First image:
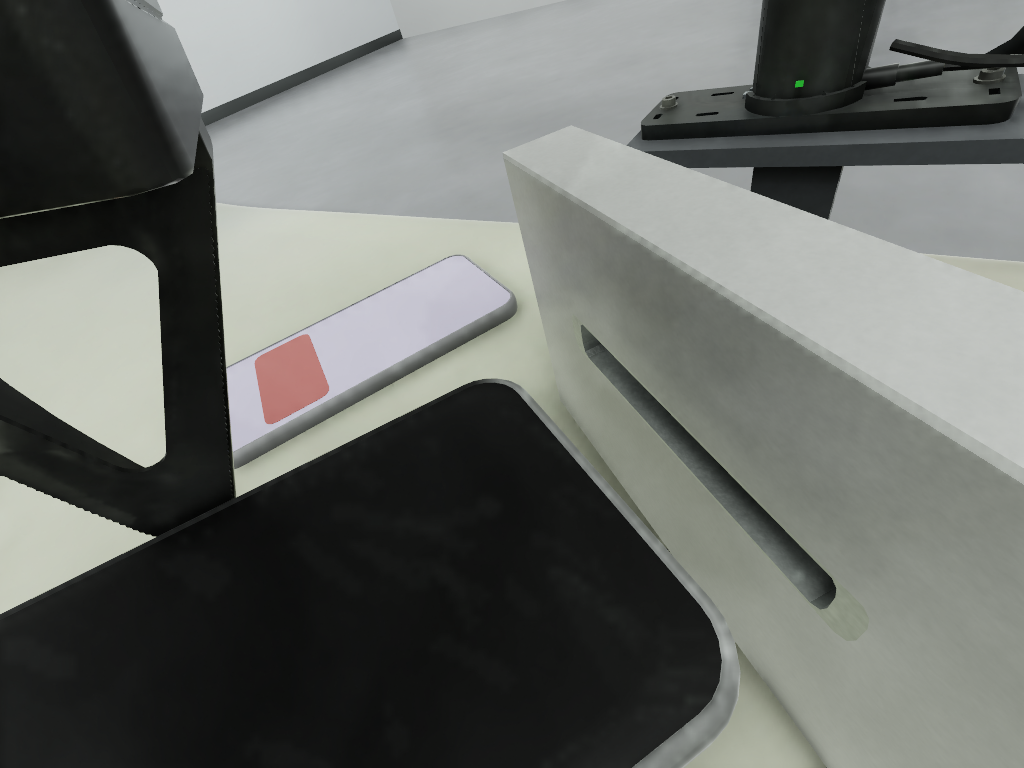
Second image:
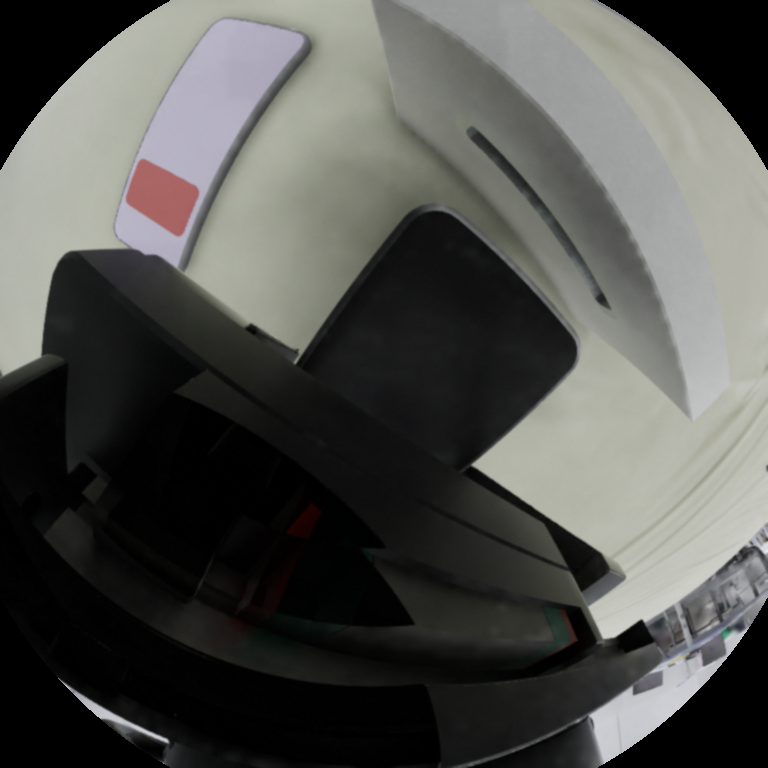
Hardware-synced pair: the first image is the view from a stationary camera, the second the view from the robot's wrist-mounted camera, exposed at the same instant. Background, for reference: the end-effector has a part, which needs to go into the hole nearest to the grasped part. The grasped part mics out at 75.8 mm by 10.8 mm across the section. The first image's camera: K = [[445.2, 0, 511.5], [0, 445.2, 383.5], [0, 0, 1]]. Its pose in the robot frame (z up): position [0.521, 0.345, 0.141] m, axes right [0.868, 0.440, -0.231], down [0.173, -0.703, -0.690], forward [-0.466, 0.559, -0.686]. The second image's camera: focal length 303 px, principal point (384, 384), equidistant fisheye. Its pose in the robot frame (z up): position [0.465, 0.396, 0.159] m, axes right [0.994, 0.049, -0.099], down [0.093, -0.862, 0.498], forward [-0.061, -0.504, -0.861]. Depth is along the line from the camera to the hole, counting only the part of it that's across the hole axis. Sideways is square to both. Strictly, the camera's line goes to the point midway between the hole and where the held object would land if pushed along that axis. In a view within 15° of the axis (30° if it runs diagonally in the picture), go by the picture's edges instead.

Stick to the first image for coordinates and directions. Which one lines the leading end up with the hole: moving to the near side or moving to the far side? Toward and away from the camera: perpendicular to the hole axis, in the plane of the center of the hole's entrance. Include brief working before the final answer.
The first image: leading end at (600, 482), hole at (670, 431)
The second image: leading end at (523, 272), hole at (549, 219)
Let g be the gap along the axis, d the offset away from the first image's camera, and s the offset downward in the first image
s ≈ 2.7 mm
In the first image it looks 15.6 mm out along the axis: 0.93 g + 0.37 d - 0.01 s = 15.6
In the second image it looks 6.9 mm across the axis (down is positive): -0.72 d + 0.69 s = 6.9
Solving: g = 19.6 mm, d = -7.0 mm
=> far side
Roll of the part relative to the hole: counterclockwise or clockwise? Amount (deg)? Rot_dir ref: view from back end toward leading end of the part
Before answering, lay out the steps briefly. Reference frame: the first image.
Across its leading end, its midline runs from (519, 389) to (739, 642)
Matched to the hole, that would run from (519, 389) to (739, 642)
So it's rolled about 0°
=> 0°
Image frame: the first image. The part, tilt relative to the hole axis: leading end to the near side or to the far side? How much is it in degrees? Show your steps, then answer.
If it were straight, the part would be seen about 79° from end-on
It's seen about 73° from end-on
Its back end leans 79 - 73 = 6° to the near side, so its leading end points to the far side
=> far side, 6°
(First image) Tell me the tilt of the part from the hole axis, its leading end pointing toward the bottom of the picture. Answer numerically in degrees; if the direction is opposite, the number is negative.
-4
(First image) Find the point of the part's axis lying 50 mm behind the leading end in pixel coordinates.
(347, 634)
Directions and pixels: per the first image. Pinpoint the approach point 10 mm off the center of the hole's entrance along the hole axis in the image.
(628, 452)
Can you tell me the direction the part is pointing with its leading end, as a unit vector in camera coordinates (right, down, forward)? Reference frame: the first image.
[0.87, -0.44, 0.24]
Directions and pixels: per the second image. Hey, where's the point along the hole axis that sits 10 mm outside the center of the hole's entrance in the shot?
(528, 238)
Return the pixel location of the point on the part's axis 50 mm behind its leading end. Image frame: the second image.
(420, 384)
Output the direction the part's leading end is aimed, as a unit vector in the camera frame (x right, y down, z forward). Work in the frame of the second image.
[0.61, -0.69, -0.40]
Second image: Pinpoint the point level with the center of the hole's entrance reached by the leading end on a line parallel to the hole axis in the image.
(566, 235)
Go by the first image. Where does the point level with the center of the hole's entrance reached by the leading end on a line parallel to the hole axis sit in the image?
(689, 437)
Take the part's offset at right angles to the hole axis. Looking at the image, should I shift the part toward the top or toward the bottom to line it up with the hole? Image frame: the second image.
Shift it toward the top of the image.
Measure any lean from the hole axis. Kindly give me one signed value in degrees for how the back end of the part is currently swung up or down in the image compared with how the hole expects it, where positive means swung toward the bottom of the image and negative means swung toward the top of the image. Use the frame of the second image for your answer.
+7°
